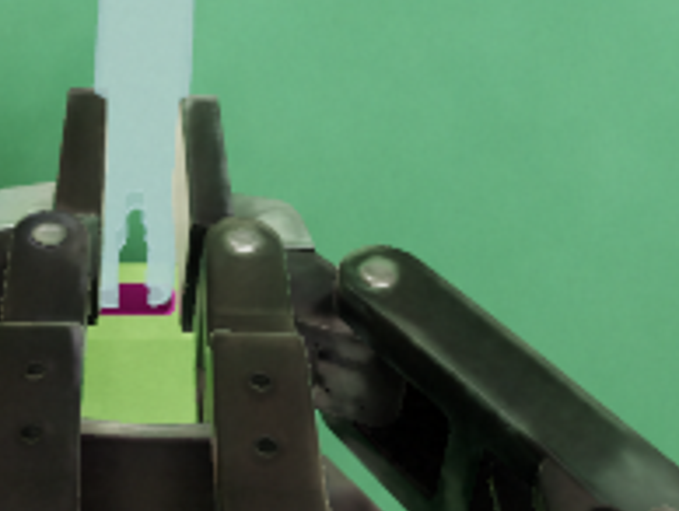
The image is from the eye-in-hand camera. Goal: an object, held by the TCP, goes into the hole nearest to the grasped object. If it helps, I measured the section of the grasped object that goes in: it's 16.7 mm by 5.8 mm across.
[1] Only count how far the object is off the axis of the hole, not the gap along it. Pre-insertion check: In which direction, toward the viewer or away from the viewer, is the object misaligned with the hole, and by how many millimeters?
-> Toward the viewer, 6.2 mm

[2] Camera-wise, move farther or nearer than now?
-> Farther

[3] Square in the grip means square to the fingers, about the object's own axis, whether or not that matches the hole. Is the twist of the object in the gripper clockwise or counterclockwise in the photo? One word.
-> counterclockwise

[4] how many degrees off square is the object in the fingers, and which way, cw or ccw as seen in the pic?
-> 6.7° ccw

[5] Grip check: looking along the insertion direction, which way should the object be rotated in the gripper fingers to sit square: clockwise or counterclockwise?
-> Clockwise

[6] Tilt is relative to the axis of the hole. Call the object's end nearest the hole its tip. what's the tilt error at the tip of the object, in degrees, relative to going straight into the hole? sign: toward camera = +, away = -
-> +8.9°

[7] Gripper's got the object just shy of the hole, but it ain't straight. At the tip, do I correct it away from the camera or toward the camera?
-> Away

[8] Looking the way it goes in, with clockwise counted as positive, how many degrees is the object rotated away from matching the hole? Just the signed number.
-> -5.1
